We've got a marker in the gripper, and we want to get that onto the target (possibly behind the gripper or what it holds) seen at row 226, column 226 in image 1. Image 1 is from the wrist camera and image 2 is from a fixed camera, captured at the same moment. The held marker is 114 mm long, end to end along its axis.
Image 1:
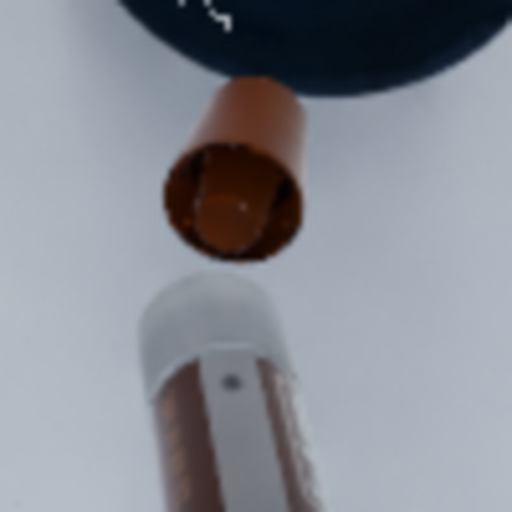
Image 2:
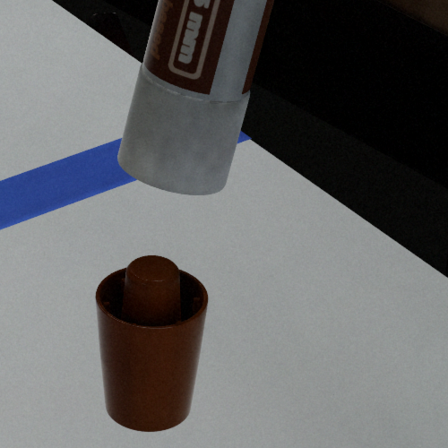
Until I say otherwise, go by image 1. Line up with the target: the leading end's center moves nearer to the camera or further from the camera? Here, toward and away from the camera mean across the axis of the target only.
nearer

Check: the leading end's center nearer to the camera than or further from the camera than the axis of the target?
further

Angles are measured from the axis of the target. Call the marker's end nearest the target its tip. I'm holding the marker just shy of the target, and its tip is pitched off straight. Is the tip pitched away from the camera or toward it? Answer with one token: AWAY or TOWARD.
AWAY

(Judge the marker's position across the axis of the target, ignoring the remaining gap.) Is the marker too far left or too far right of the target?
right

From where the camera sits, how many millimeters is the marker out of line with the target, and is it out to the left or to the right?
2 mm, to the right

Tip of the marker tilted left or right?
Left

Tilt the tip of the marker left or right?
Right
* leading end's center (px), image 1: (210, 334)
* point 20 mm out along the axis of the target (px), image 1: (201, 313)
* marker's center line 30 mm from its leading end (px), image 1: (240, 486)
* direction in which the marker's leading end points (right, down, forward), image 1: [0.00, -0.67, 0.74]
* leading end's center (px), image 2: (171, 171)
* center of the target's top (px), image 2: (152, 267)
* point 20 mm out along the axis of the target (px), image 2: (156, 164)
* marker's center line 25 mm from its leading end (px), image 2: (209, 27)
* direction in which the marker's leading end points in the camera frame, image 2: [-0.24, 0.88, 0.41]
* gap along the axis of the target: 20 mm
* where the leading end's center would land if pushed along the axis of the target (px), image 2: (167, 274)
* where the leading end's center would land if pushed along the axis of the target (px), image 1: (235, 246)

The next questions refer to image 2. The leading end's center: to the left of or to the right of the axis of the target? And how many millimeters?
right, 2 mm

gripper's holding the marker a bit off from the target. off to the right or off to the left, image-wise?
to the right
